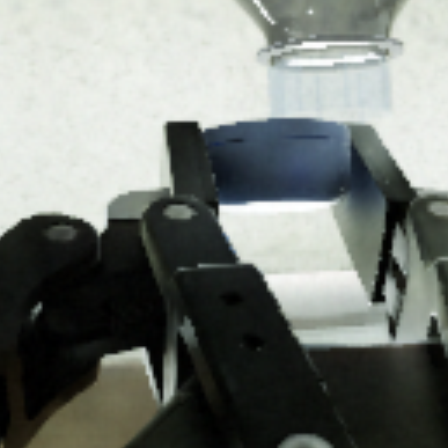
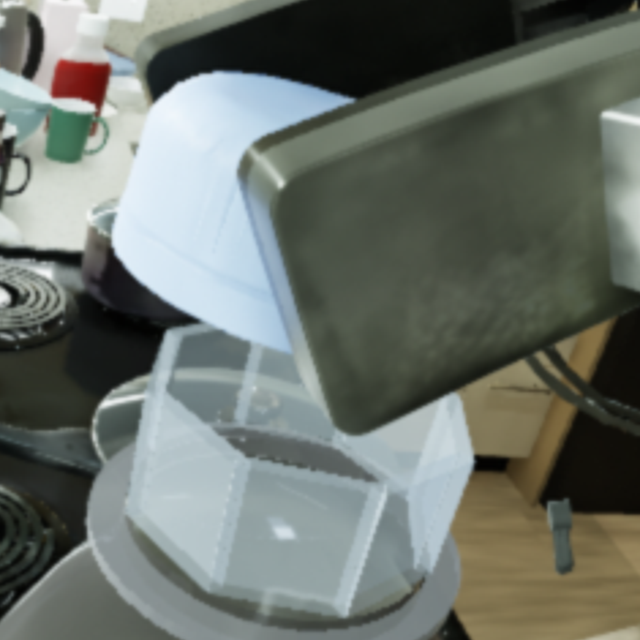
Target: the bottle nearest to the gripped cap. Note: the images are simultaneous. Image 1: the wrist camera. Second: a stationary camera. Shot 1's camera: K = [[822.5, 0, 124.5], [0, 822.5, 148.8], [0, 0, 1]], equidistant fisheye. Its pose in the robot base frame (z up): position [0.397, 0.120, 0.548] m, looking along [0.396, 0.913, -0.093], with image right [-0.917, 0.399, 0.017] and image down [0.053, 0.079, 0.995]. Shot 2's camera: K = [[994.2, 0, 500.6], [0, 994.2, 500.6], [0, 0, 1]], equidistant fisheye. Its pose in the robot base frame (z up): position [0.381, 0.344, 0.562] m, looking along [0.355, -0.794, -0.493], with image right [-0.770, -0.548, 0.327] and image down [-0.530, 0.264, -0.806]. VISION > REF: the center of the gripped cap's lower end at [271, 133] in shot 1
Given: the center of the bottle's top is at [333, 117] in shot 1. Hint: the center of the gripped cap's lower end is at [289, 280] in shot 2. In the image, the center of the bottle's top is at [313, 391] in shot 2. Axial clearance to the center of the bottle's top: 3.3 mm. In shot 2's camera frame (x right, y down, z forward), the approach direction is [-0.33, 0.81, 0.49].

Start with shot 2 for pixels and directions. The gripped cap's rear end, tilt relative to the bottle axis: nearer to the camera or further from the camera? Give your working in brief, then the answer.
If it were straight, the gripped cap would be seen about 69° from end-on
It's seen about 70° from end-on
Its rear end leans 70 - 69 = 1° further from the camera, so its leading end points nearer to the camera
So: Further
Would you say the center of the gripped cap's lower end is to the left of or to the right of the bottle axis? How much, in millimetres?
Left, 4.3 mm
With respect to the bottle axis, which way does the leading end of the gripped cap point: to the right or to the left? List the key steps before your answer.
Leading end at [289, 280]
10 mm back along its center line: [327, 175]
If it were straight, that would be at [319, 173]
The difference has a component of 8.0 px to the right
At about 11.81 px/mm, that's 8.0 / 11.81 = 0.7 mm
Its rear end leans asin(0.7 / 10) = 4° that way, so its leading end points to the left
So: Left
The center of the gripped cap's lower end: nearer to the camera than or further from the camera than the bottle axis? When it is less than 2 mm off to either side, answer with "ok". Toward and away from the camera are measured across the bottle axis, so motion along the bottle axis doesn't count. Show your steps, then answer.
Shot 2: leading end at [289, 280], bottle at [313, 391]
Shot 1: leading end at [271, 133], bottle at [333, 117]
Let g be the gap along the axis, d the offset away from shot 2's camera, and s the offset to the right in shot 2
s ≈ -4.3 mm
In shot 2 it looks 8.9 mm out along the axis: 0.89 g + 0.45 d + 0.01 s = 8.9
In shot 1 it looks -12.8 mm across the axis (right is positive): -0.75 d + 0.66 s = -12.8
Solving: g = 3.3 mm, d = 13.3 mm
So: Further
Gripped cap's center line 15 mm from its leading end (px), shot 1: [274, 206]
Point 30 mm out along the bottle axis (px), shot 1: [337, 261]
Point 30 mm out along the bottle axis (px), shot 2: [430, 11]
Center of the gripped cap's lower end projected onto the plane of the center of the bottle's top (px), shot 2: [280, 313]
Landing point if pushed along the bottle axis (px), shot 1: [270, 117]
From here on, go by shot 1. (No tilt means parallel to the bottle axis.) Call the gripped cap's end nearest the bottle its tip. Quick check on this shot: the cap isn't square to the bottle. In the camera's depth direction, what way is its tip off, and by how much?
Away from the camera, 4°
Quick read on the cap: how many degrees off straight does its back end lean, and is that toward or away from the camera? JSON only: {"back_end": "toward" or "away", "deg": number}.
{"back_end": "toward", "deg": 4}
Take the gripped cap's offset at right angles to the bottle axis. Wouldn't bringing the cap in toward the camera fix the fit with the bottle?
No
